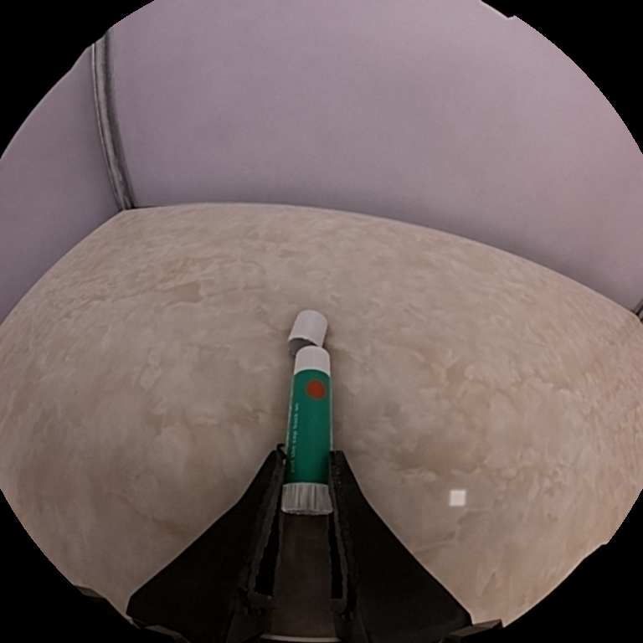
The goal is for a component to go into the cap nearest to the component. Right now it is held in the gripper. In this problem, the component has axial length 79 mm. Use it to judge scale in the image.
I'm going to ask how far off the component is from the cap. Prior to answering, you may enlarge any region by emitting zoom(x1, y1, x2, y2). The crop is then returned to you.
zoom(210, 320, 390, 500)
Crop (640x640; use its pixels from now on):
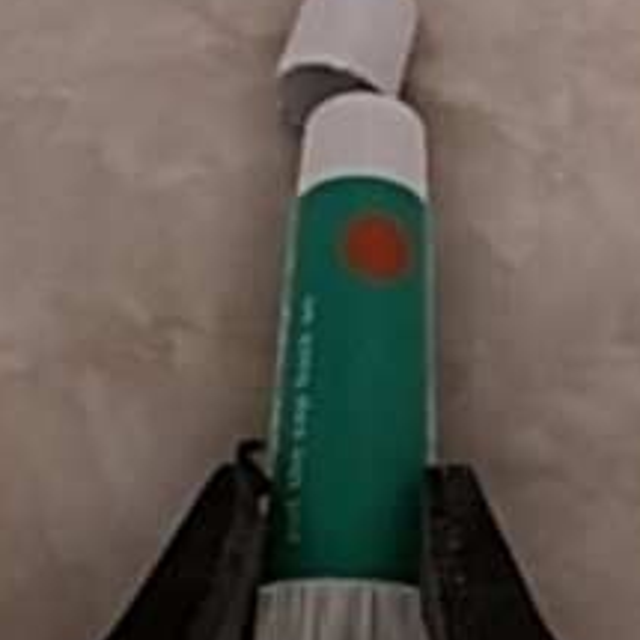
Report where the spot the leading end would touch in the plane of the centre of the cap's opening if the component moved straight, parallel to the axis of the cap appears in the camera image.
[373, 104]
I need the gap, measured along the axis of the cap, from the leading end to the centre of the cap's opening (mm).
5.4 mm
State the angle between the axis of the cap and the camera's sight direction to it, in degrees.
55 degrees
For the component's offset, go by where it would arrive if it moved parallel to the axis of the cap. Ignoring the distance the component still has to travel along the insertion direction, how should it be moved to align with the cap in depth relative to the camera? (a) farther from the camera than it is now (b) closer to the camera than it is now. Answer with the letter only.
a
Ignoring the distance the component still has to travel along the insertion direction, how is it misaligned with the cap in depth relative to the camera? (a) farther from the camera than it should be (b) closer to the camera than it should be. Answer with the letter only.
b
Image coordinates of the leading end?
[364, 132]
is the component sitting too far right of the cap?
yes
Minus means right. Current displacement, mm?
-6.5 mm
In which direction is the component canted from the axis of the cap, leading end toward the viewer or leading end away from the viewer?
Away
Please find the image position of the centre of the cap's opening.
[330, 102]
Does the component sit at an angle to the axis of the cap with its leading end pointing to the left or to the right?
Left
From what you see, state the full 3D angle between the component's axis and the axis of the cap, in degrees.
14 degrees
